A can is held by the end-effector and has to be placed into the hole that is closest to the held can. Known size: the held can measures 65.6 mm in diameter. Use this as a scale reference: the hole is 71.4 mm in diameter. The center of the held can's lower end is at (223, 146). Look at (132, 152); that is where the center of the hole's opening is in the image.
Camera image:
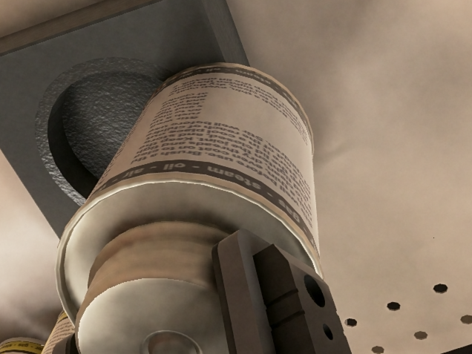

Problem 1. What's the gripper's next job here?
Swing the can's tail end 7° further from the camera, pivoting on its leading end. Move the can 31.6 mm to the left and 22.6 mm further from the camera. Then push it straight in.
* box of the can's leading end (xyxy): [137, 62, 313, 220]
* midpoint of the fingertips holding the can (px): (171, 322)
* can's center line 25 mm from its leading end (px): (214, 180)
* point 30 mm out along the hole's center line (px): (107, 199)
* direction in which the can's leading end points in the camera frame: [0.15, -0.44, 0.89]
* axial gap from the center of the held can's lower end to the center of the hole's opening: 4.7 mm
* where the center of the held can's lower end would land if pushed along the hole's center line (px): (225, 140)
